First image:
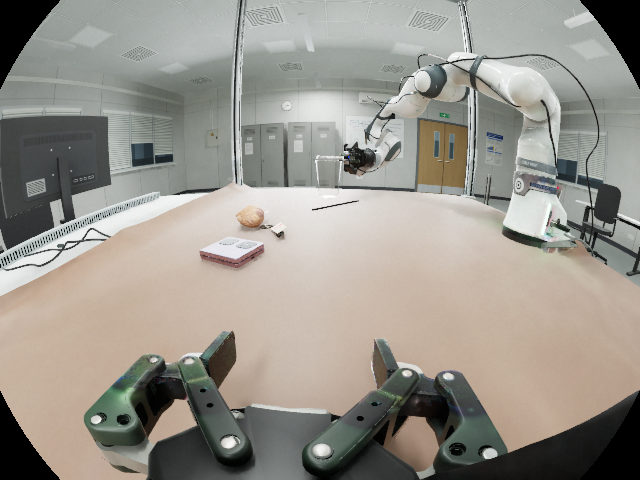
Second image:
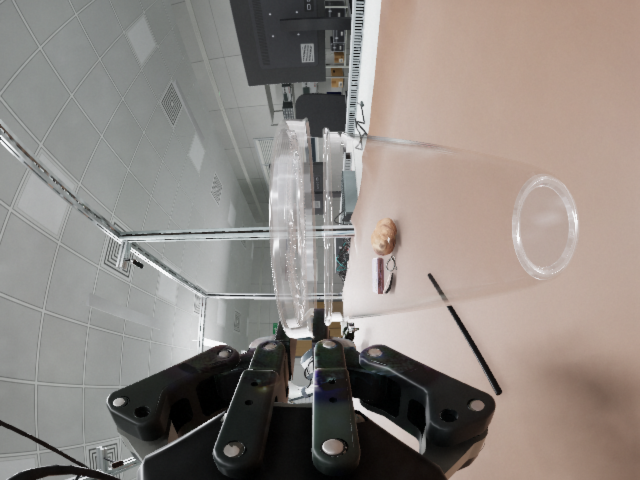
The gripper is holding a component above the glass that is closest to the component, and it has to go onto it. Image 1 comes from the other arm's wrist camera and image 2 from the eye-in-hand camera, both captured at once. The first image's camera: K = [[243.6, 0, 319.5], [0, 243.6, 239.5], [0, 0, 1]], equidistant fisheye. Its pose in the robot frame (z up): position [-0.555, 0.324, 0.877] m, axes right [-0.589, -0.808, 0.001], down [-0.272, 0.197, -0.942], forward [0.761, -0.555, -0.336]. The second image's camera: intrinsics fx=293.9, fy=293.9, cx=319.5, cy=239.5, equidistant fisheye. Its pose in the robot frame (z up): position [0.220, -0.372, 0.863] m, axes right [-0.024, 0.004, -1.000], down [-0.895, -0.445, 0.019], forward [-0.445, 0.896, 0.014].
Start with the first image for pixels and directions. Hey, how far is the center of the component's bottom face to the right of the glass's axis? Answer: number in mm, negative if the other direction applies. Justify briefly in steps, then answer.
Leading end at (330, 159), glass at (328, 160)
Gap along the axis ≈ 4.8 mm
Pushed straight on, it lands at (330, 160)
Its miss has a component of 1.5 px to the right
Scale that way ≈ 0.27 px/mm
Offset = 1.5 / 0.27 = 5.6 mm
Answer: 5.6
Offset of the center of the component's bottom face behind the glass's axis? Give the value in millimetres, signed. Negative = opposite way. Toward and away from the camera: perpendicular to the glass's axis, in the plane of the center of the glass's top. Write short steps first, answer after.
The first image: leading end at (330, 159), glass at (328, 160)
The second image: leading end at (312, 227), glass at (323, 227)
Let g be the gap along the axis, d the offset away from the first image's camera, and s the offset to the right in the first image
s ≈ 5.5 mm
In the first image it looks 5.0 mm out along the axis: 1.0 g + 0.02 d = 5.0
In the second image it looks 0.3 mm across the axis (down is positive): -0.47 d + 0.88 s = 0.3
Solving: g = 4.8 mm, d = 9.7 mm
Answer: 9.7
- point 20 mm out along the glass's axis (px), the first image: (328, 154)
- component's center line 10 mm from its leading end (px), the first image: (330, 156)
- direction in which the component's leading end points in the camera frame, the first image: [-0.02, 0.94, 0.35]
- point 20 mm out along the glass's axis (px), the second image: (283, 227)
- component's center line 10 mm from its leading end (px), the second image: (291, 228)
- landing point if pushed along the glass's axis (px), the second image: (323, 227)
